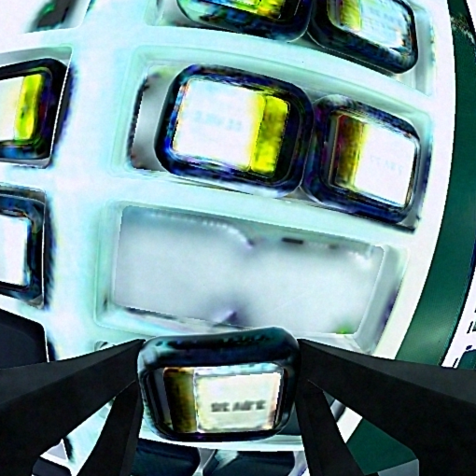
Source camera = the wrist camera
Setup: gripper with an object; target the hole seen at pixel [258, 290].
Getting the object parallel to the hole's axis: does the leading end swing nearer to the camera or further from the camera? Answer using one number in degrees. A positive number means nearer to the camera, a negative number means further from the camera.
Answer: -1
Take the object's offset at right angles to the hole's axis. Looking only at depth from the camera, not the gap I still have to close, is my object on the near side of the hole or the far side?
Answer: It's on the far side.
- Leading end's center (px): [216, 376]
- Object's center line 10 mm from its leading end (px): [217, 397]
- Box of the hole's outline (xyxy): [95, 196, 410, 357]
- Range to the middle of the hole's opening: 9.9 cm
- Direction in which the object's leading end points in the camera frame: [0.02, -0.28, 0.96]
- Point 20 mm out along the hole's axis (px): [268, 316]
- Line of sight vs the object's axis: 40°
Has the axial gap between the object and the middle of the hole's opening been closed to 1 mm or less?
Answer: No
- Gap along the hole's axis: 17.0 mm
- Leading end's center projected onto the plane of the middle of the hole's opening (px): [216, 348]
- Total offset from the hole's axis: 28.0 mm
